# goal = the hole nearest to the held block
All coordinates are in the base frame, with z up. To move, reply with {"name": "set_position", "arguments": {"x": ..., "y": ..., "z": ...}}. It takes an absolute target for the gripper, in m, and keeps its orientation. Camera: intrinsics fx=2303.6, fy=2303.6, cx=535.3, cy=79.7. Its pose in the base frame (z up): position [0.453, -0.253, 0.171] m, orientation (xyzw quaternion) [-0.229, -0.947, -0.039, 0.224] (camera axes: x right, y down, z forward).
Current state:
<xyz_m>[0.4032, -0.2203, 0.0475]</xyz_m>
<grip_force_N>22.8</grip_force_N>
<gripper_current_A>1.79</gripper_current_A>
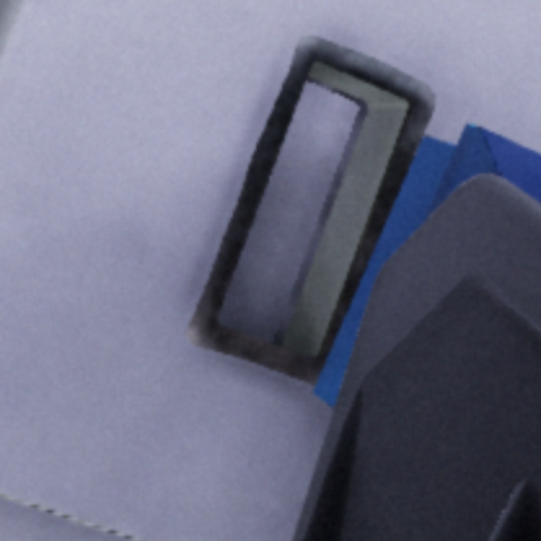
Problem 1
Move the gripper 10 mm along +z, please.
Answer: {"name": "set_position", "arguments": {"x": 0.4032, "y": -0.2203, "z": 0.0575}}

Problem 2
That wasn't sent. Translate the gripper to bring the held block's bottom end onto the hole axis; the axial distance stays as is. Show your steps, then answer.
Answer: Now at [0.4032, -0.2203, 0.0475]
Move by [-0.0014, -0.0042, 0.0000]
x: 0.4032 - 0.0014 = 0.4018
y: -0.2203 - 0.0042 = -0.2245
z: 0.0475 + 0.0000 = 0.0475
=> {"name": "set_position", "arguments": {"x": 0.4018, "y": -0.2245, "z": 0.0475}}
